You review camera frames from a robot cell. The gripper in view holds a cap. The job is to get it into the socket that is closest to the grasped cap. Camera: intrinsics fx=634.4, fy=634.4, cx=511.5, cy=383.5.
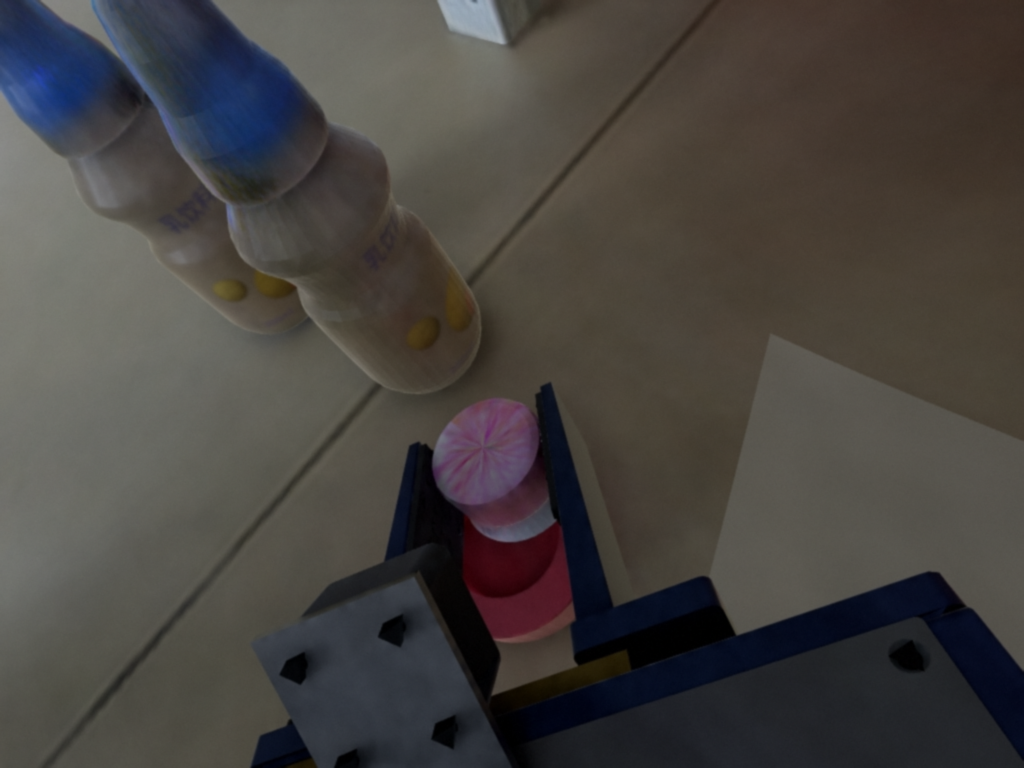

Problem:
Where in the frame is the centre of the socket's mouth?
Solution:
x=499, y=533

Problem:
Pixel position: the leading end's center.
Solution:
x=518, y=483

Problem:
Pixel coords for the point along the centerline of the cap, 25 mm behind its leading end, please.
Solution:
x=483, y=447

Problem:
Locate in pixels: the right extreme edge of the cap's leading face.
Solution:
x=575, y=474

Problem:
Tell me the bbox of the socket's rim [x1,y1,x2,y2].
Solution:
[443, 474, 559, 597]

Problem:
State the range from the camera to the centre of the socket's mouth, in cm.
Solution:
22.2 cm

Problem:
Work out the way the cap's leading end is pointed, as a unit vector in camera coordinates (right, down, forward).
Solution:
[0.41, 0.53, 0.75]

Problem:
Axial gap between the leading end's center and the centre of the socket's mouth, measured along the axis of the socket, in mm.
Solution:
17.5 mm

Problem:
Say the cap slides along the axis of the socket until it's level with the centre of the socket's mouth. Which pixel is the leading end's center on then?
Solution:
x=533, y=497

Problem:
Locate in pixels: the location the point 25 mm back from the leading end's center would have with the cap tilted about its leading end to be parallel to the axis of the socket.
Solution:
x=491, y=458

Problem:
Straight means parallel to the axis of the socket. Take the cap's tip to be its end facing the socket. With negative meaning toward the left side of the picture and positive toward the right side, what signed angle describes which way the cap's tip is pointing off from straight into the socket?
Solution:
+6°

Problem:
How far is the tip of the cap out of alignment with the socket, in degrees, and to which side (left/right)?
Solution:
6 degrees, right

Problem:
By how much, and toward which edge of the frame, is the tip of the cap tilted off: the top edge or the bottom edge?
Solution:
8° toward the bottom edge

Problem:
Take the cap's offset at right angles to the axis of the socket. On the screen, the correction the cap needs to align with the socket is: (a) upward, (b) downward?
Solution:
(b) downward
